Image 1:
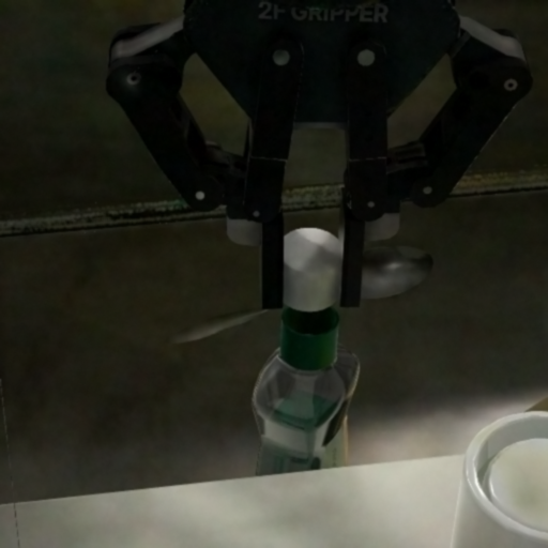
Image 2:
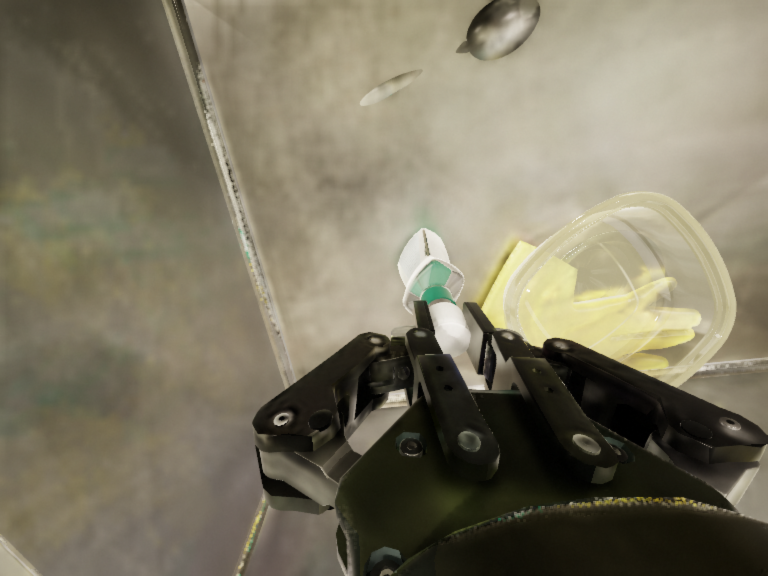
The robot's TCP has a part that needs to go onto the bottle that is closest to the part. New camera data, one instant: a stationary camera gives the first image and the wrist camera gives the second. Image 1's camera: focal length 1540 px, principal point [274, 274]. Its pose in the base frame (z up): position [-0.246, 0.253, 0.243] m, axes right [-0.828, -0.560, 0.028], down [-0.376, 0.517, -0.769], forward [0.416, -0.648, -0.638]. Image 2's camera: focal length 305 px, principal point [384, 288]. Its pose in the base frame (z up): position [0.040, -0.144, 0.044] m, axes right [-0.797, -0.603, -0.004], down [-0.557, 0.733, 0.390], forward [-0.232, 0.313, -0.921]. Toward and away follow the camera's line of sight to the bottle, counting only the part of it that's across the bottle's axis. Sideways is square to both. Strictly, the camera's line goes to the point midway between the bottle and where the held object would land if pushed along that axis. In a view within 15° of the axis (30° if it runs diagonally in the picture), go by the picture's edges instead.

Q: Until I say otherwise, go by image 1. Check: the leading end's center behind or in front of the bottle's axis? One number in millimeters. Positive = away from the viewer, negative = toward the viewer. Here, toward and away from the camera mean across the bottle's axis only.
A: 1.8
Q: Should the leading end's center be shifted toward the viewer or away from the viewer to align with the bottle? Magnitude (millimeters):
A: toward, 1.8 mm
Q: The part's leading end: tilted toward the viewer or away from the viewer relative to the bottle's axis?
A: away
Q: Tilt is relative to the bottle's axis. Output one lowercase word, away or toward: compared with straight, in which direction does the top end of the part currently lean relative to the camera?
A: toward
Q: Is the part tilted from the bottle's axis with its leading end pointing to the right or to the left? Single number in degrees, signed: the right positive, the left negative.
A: -1
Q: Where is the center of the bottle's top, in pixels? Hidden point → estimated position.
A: [310, 317]
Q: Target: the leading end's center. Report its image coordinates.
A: [307, 287]
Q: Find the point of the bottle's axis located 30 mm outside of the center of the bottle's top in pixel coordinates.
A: [314, 251]
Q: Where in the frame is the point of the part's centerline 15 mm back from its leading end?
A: [310, 257]
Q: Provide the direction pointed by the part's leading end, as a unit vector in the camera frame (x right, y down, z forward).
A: [-0.04, 0.69, 0.72]
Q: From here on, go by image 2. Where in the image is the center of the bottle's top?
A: [440, 312]
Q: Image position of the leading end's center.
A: [442, 319]
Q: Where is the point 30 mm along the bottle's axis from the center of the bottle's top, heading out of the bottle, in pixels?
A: [450, 340]
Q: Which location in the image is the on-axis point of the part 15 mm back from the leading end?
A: [447, 337]
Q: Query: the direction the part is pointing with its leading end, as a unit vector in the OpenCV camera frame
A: [0.00, -0.49, 0.87]
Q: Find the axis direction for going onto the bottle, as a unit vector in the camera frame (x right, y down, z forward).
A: [0.00, -0.39, 0.92]
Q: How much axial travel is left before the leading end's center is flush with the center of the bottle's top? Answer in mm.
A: 12.2 mm
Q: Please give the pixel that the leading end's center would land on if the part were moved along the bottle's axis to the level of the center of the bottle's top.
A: [438, 309]
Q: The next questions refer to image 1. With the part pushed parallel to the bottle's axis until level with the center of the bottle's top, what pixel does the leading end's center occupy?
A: [306, 314]
